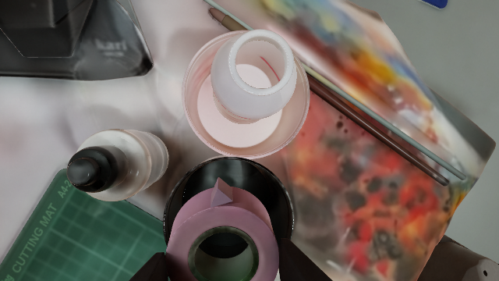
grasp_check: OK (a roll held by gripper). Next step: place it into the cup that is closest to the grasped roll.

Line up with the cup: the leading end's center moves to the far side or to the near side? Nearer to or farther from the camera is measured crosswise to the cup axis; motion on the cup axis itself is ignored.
far side

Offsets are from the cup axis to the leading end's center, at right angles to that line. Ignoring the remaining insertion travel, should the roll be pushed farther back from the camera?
Yes.

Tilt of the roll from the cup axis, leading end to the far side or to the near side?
near side

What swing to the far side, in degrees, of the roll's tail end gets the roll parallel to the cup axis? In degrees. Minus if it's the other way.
-11

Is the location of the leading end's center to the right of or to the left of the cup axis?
left
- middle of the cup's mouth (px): (230, 222)
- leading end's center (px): (223, 233)
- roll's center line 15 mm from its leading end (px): (222, 253)
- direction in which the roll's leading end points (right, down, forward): [-0.09, -0.20, 0.98]
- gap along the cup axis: 21.2 mm
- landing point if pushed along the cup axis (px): (222, 219)
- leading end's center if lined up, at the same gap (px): (231, 236)
